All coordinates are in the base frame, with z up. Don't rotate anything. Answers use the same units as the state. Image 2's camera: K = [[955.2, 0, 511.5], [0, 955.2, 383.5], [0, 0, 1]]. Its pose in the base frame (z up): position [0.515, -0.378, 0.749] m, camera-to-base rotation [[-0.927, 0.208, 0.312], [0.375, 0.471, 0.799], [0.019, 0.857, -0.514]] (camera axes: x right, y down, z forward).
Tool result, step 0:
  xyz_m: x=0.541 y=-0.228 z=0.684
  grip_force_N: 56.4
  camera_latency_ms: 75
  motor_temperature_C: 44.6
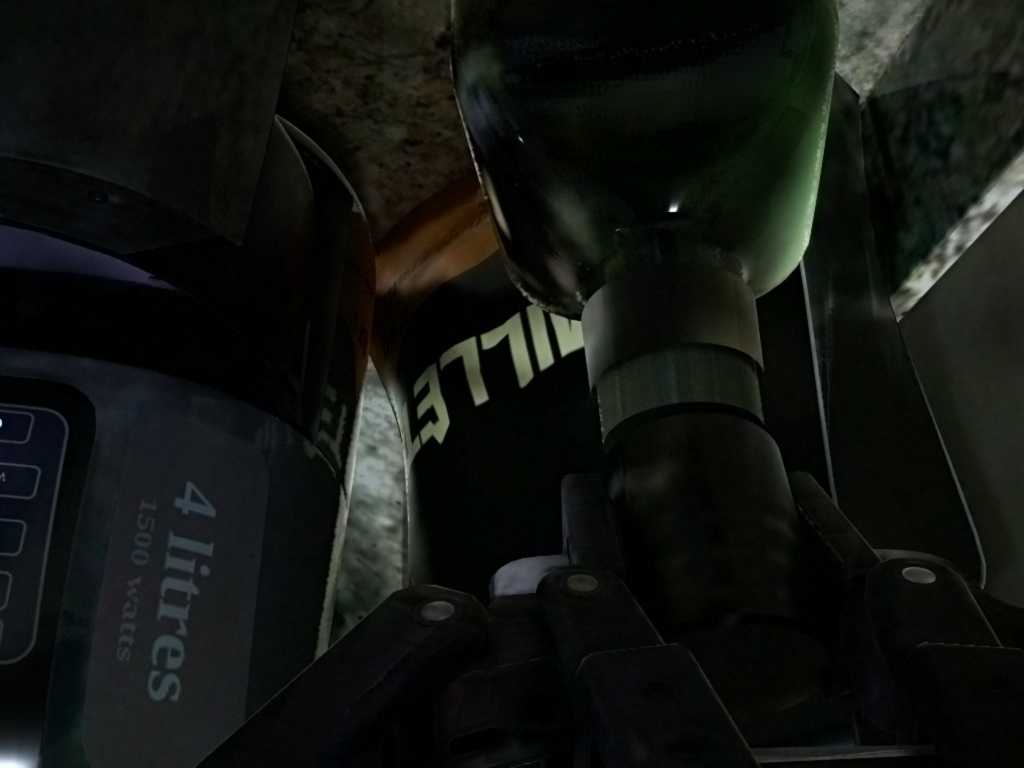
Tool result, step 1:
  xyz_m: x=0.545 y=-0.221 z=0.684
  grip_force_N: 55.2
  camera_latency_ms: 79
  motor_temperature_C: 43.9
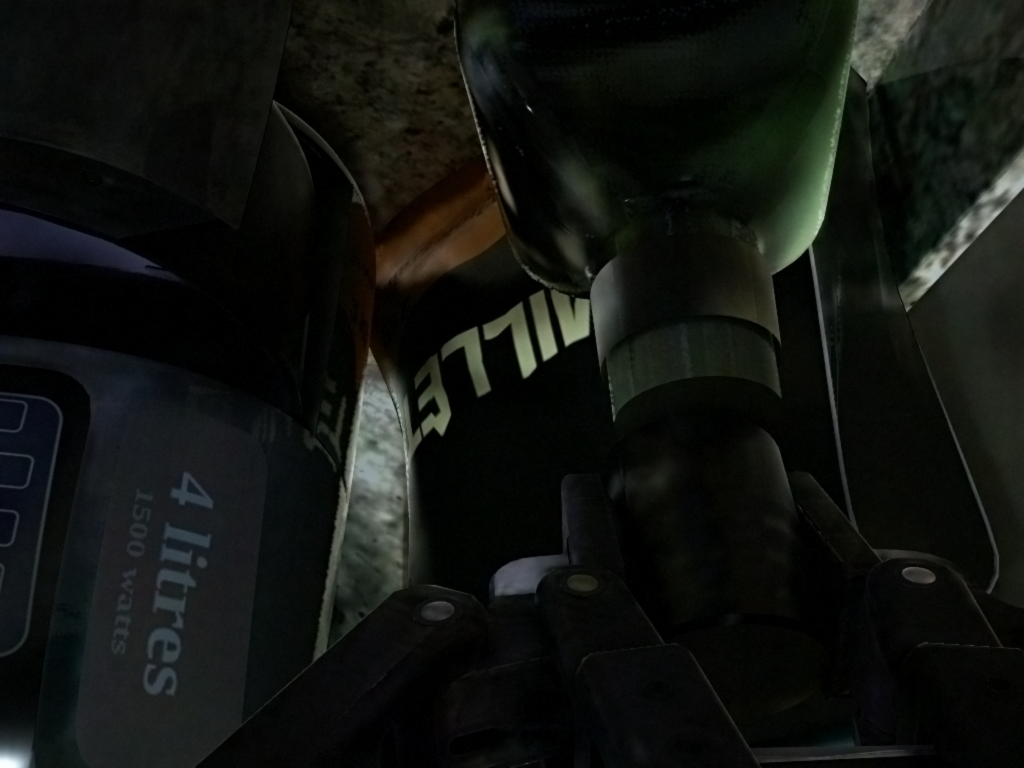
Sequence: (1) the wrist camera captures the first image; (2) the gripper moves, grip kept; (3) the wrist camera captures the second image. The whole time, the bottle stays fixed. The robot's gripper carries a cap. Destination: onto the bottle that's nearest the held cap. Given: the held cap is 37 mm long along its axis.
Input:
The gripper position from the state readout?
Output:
x=0.545 y=-0.221 z=0.684

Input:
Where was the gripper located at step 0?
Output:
x=0.541 y=-0.228 z=0.684

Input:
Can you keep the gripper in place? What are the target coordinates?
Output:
x=0.545 y=-0.221 z=0.684
